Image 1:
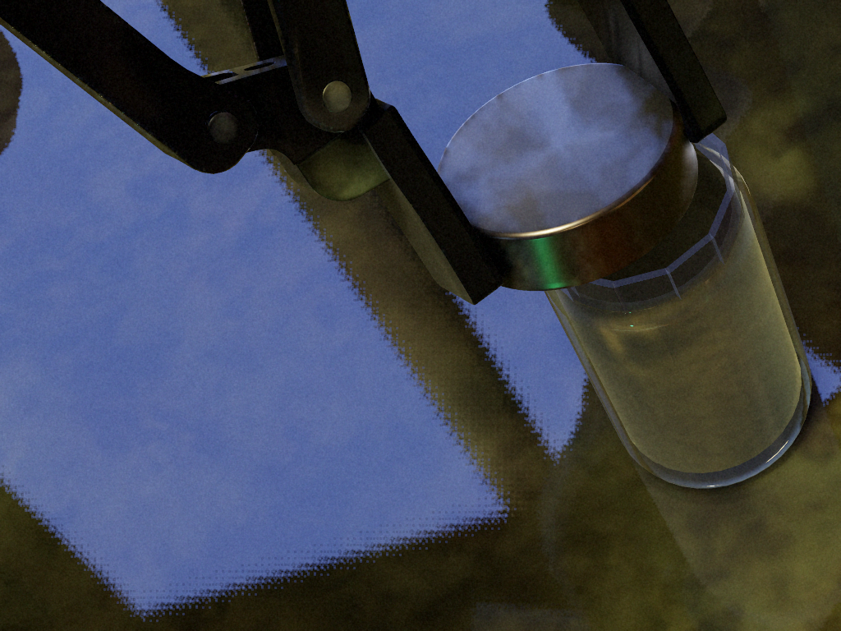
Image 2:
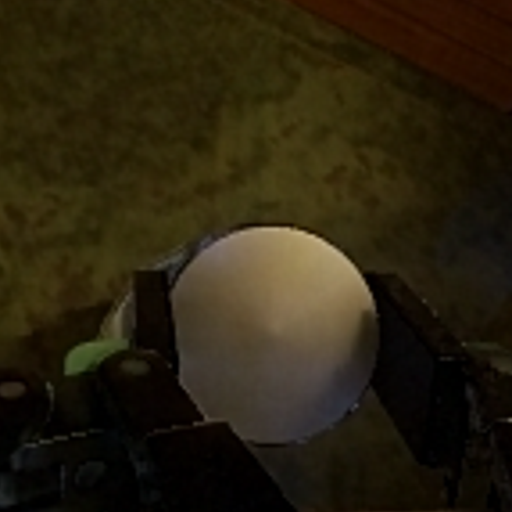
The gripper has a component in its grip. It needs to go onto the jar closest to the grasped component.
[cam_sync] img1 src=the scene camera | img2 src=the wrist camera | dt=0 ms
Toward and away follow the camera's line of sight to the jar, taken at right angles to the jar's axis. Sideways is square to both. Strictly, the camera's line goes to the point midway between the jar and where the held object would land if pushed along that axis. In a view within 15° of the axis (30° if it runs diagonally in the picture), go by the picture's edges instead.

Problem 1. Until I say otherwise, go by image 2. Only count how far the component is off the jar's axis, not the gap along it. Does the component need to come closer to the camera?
Yes.
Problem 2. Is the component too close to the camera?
No.
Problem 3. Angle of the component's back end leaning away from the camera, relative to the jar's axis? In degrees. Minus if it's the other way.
-10.8
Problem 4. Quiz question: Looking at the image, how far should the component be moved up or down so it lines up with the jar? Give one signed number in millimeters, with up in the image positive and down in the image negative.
+4.7 mm
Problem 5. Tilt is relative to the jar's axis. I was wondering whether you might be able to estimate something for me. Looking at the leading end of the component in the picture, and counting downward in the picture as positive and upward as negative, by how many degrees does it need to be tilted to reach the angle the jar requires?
+8.1°
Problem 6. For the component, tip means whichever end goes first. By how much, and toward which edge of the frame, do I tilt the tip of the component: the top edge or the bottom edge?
8.1° toward the bottom edge
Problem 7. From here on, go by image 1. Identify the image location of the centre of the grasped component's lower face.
(575, 198)
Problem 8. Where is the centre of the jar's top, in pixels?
(626, 194)
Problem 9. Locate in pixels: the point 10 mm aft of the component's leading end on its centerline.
(558, 157)
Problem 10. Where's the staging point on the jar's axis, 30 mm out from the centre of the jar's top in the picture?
(583, 94)
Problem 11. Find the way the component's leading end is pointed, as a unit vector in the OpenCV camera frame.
[0.34, 0.68, 0.65]
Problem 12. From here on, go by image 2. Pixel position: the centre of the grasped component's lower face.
(260, 327)
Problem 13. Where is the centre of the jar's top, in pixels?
(212, 325)
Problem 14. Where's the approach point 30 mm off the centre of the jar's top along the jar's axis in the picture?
(247, 306)
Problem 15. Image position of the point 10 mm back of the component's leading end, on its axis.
(269, 332)
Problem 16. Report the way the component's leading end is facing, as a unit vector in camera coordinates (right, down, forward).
[0.00, 0.09, 1.00]
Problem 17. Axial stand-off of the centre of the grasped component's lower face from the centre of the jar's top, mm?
7.1 mm
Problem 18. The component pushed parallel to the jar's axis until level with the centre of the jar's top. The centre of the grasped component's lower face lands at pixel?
(251, 331)
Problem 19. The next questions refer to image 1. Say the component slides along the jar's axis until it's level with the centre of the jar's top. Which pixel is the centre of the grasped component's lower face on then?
(585, 220)
